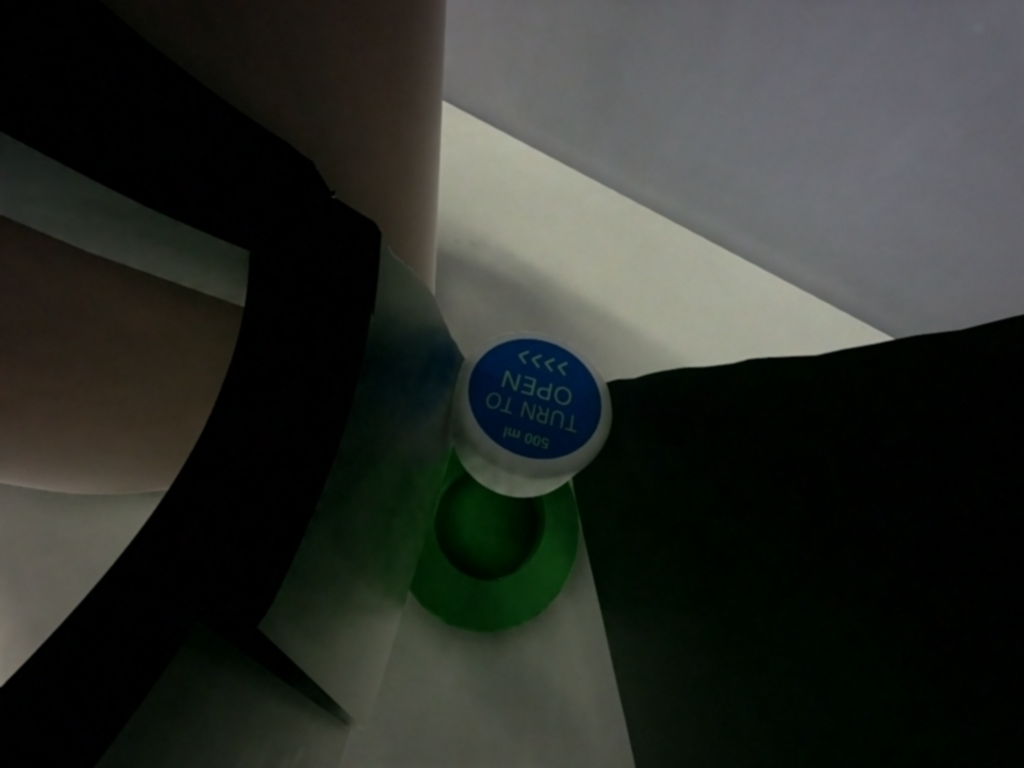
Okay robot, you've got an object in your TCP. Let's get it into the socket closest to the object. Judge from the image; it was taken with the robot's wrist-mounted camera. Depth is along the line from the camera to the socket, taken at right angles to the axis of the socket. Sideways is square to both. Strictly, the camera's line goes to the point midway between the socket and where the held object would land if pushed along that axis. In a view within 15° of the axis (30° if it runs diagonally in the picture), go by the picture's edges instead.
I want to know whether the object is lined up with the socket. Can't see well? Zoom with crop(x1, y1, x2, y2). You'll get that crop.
crop(290, 290, 650, 650)
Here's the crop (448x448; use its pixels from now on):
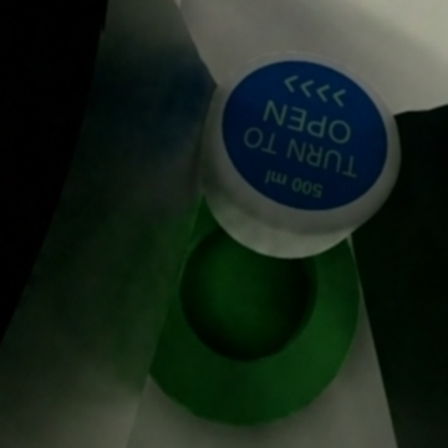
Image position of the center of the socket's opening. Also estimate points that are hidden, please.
(250, 278)
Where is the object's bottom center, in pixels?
(286, 170)
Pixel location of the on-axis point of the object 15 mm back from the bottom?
(304, 132)
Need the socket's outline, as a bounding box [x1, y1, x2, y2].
[179, 211, 317, 360]
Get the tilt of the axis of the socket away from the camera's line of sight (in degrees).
12°
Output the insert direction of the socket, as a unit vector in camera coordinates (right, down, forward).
[-0.18, 0.54, 0.83]
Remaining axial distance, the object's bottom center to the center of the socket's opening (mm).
Hard to tell when looking along the axis: about 30 to 41 mm. A side view would settle it.
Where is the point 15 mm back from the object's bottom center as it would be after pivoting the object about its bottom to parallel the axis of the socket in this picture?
(306, 128)
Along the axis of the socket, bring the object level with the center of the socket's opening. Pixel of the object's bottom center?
(260, 223)
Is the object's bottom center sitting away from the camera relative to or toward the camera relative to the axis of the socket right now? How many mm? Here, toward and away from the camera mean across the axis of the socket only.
Away, 12.4 mm
